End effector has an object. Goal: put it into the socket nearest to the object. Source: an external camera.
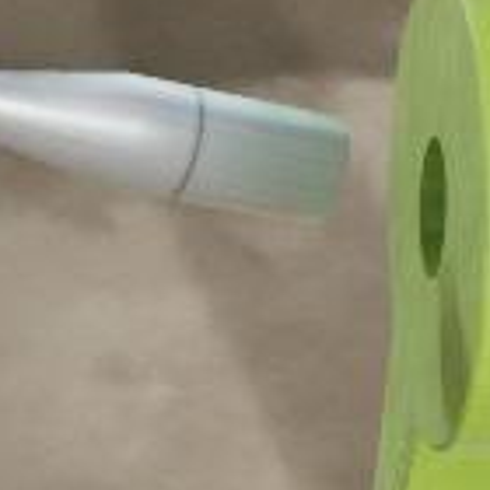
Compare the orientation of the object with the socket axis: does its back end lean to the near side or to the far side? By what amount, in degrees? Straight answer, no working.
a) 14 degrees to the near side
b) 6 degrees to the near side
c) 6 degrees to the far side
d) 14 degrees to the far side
a
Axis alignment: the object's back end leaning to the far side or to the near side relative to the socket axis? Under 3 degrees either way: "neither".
near side
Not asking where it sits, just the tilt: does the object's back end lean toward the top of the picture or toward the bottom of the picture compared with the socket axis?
up
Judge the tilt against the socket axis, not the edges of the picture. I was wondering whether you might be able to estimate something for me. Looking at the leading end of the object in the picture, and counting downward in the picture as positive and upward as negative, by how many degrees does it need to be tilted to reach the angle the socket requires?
-9°
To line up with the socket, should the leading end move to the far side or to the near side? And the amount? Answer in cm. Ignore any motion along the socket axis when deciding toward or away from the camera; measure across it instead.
Unclear from this view: somewhere between 0.50 cm to the near side and 0.50 cm to the far side. I'd look again from closer, or from another side.
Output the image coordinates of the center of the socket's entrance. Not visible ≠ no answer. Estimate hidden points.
(432, 207)
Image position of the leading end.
(327, 171)
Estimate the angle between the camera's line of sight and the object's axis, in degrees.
67
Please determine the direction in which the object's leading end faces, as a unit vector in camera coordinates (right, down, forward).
[0.90, 0.15, 0.40]
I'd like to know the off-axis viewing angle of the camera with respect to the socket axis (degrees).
78
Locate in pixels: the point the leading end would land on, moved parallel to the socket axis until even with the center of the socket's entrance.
(428, 171)
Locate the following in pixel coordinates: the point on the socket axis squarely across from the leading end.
(330, 207)
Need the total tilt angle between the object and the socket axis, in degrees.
16
